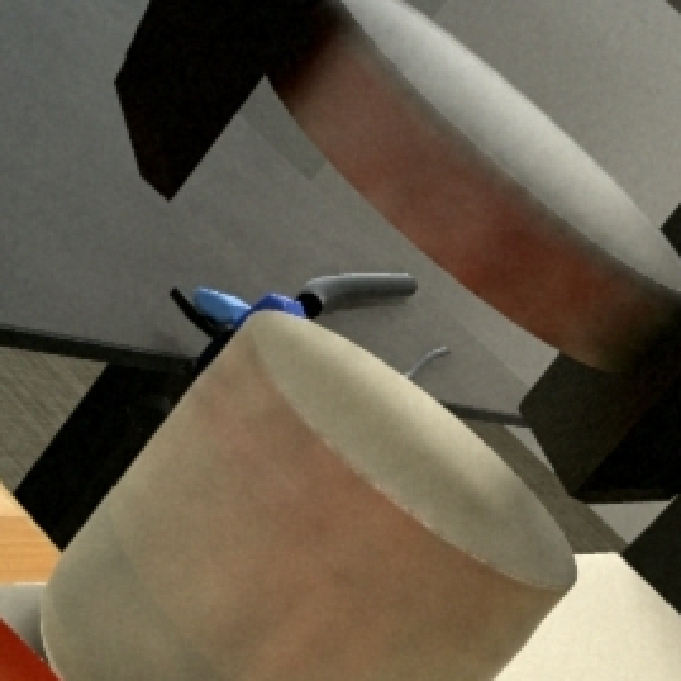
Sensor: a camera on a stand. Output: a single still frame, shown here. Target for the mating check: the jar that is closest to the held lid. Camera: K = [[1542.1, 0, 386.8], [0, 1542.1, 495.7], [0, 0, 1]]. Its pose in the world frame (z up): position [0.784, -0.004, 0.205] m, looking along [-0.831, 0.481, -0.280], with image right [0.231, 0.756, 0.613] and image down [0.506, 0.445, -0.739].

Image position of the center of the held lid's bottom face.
x=453, y=202
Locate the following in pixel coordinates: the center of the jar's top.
x=418, y=442
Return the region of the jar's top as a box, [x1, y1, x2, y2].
[250, 306, 580, 586]
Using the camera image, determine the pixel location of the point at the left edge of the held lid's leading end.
x=268, y=36
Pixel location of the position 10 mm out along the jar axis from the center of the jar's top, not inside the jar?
x=485, y=361
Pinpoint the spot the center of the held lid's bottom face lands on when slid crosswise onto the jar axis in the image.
x=548, y=285
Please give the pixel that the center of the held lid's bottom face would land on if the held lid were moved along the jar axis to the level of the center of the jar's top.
x=329, y=360
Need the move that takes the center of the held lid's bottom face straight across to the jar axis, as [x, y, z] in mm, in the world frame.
[8.0, 8.7, 0.0]
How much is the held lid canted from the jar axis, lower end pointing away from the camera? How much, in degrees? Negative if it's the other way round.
5.2
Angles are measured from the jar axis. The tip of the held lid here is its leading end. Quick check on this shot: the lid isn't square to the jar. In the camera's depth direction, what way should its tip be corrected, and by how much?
Toward the camera, 5.2°
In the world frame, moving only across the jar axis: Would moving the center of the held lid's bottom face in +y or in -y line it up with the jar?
+y
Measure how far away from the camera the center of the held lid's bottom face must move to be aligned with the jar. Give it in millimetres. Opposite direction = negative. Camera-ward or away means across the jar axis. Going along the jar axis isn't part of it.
-3.1
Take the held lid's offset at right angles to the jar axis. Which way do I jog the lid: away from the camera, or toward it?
toward
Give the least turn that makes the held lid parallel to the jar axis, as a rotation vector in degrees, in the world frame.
[0, -6, 0]
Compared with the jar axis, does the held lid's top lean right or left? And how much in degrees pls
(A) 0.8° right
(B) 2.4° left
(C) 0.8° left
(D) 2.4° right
D
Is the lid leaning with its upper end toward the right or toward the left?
Its upper end is leaning toward the right.
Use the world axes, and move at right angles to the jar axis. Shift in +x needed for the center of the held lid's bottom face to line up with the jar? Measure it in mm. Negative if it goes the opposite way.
8.0
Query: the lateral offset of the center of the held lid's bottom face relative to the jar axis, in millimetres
11.8
